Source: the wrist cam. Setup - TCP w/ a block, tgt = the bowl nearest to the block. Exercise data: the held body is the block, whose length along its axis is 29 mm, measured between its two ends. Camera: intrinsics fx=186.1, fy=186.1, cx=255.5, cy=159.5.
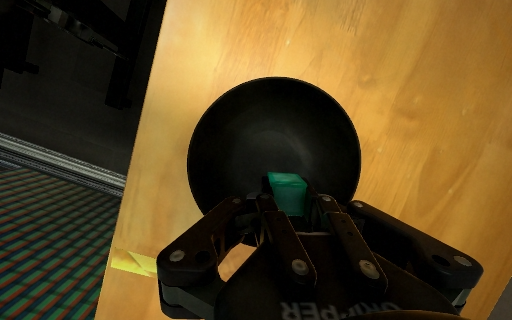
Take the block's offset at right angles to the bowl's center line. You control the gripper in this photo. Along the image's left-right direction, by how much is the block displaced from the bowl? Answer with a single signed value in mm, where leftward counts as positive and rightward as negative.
-3 mm

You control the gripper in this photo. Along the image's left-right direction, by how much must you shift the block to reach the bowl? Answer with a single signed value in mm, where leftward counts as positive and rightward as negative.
+3 mm

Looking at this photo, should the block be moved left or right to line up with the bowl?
It should be moved left.

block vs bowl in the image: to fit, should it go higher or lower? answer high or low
high
